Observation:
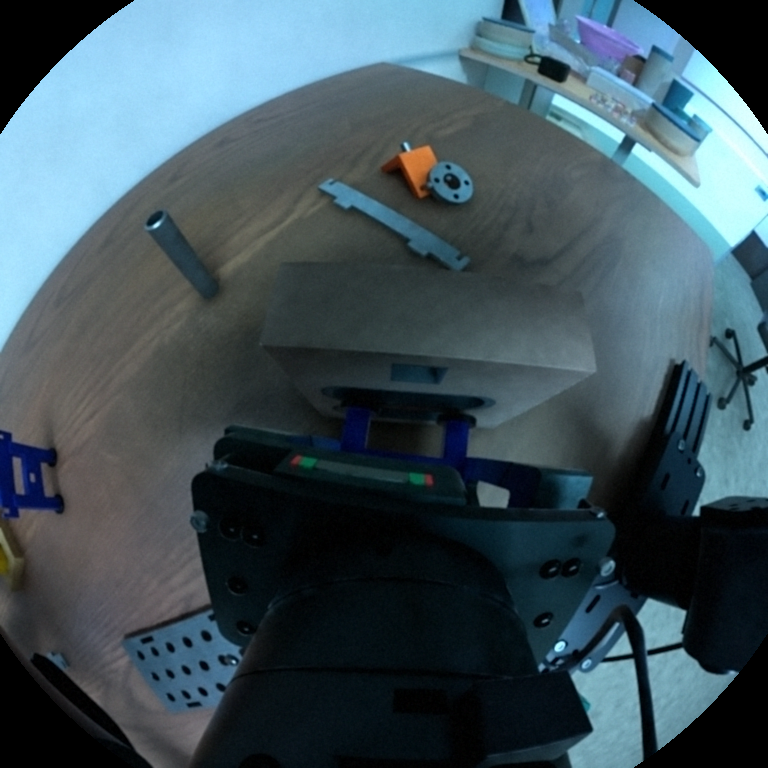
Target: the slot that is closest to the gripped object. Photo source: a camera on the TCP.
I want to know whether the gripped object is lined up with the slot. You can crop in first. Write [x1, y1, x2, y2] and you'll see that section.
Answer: [290, 280, 580, 570]
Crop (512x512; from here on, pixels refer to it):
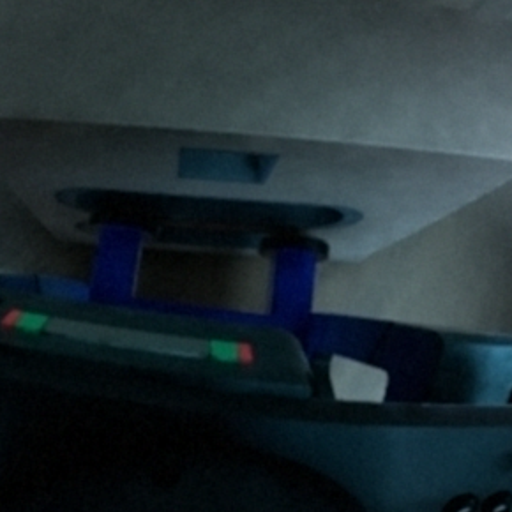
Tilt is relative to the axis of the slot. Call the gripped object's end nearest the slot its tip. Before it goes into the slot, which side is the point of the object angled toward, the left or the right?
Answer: It's angled toward the right.
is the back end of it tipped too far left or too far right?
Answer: left
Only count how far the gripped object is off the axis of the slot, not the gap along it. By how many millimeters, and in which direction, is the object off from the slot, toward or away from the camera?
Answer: 12.3 mm away from the camera
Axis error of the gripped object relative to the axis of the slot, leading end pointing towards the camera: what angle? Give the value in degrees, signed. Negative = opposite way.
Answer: 0
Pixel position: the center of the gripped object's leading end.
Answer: (209, 232)
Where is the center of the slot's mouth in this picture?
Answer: (210, 210)
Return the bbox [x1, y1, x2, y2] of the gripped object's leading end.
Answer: [89, 210, 328, 251]
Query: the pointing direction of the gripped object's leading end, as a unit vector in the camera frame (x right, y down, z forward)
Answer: [0.14, -0.95, 0.29]
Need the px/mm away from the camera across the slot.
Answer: 0.9
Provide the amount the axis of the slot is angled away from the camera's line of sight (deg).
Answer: 75
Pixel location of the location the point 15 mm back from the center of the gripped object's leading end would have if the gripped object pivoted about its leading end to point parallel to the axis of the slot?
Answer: (206, 282)
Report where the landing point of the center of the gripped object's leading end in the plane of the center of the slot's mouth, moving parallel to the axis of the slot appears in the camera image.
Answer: (210, 220)
